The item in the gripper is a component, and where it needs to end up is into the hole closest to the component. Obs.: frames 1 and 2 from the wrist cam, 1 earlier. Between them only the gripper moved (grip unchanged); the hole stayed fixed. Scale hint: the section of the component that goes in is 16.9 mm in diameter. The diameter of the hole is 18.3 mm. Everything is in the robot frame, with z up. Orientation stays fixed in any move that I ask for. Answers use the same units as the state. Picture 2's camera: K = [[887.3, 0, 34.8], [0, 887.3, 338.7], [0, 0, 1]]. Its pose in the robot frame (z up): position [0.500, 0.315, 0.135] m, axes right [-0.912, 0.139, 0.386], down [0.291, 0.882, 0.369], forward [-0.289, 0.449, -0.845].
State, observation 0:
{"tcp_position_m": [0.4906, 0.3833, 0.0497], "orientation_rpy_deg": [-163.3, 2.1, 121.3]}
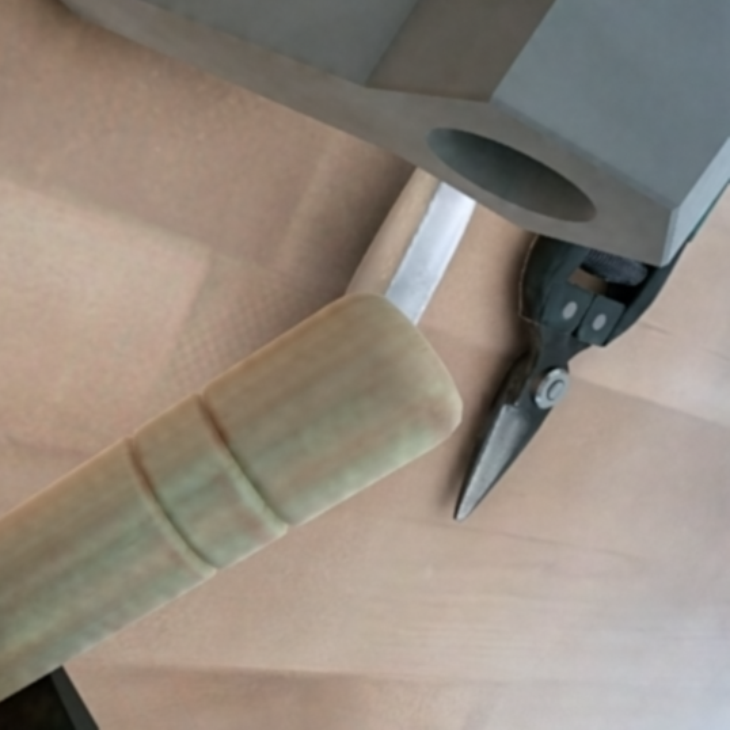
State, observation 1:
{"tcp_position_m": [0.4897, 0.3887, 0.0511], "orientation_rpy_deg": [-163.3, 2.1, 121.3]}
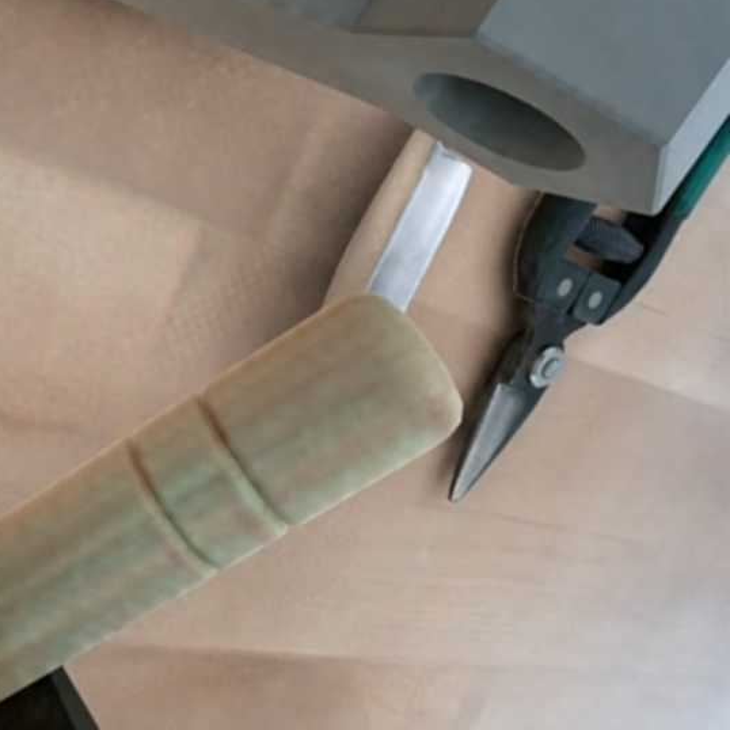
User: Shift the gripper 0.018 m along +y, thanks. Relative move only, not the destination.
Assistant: [0.0000, 0.0180, 0.0000]
